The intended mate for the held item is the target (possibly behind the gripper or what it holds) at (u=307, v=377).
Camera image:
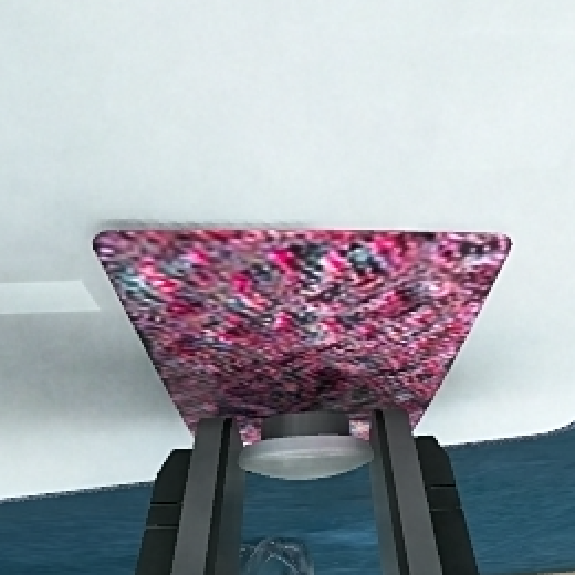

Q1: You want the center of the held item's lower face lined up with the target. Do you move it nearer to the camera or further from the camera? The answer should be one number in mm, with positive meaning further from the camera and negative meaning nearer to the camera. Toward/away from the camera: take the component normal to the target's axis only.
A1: -12.2

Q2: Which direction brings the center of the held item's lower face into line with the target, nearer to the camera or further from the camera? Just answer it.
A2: nearer

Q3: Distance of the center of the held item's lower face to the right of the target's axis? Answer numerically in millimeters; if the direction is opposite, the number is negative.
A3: -0.8

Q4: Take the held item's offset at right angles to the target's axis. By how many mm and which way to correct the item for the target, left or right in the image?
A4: 0.8 mm right

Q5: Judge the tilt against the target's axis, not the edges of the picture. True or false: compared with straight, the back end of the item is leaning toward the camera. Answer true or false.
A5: false

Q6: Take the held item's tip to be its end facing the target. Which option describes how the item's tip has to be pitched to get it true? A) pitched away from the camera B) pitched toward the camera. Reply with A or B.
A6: A
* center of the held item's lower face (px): (305, 420)
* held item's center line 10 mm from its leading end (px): (307, 468)
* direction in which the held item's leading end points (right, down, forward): [-0.06, -0.93, 0.36]
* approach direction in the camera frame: [-0.07, -0.84, 0.54]
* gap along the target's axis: 4.2 mm
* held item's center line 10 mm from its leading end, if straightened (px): (307, 466)
